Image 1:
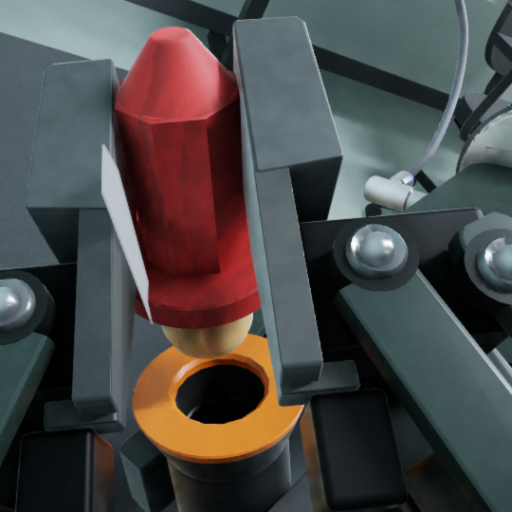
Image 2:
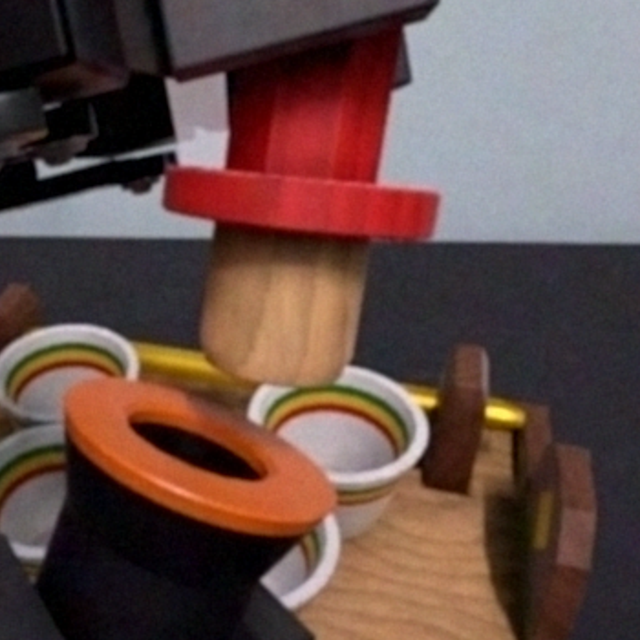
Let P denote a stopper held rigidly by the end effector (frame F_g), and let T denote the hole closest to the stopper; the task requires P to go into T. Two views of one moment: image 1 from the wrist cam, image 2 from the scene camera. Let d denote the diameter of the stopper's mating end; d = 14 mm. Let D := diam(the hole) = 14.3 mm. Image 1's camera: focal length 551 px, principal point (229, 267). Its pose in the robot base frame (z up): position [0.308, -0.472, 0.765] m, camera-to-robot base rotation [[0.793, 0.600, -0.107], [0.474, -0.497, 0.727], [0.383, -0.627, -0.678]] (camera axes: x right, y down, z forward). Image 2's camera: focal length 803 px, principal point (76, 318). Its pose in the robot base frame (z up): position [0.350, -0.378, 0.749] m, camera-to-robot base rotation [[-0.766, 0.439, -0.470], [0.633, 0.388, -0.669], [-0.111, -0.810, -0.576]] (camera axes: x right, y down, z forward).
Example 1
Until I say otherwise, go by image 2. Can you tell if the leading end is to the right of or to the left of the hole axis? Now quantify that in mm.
4 mm right

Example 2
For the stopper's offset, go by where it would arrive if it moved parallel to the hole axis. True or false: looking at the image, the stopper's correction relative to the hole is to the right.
False

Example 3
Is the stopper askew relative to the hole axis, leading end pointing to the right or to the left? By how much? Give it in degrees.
13 degrees right

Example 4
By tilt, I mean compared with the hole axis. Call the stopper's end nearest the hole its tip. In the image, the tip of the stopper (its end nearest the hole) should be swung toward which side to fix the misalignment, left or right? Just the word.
left

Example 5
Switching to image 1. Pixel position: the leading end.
(208, 327)

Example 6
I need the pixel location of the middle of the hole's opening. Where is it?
(218, 386)

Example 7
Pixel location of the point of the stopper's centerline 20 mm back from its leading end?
(195, 229)

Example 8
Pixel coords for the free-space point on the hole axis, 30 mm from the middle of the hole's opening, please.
(194, 216)

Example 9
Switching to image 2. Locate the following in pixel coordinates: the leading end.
(270, 369)

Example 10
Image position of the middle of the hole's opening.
(199, 438)

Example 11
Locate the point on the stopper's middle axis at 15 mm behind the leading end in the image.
(293, 210)

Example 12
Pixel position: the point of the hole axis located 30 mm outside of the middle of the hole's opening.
(316, 140)

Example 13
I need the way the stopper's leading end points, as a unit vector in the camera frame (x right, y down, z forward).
[-0.09, 0.97, 0.21]

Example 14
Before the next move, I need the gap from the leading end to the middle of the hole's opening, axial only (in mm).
9

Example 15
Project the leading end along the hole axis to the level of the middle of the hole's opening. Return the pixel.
(236, 452)

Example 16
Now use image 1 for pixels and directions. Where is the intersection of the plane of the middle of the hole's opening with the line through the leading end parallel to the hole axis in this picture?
(214, 370)

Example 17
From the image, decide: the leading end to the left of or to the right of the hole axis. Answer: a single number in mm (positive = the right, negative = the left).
0

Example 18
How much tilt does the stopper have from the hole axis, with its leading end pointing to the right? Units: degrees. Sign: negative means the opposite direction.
-1
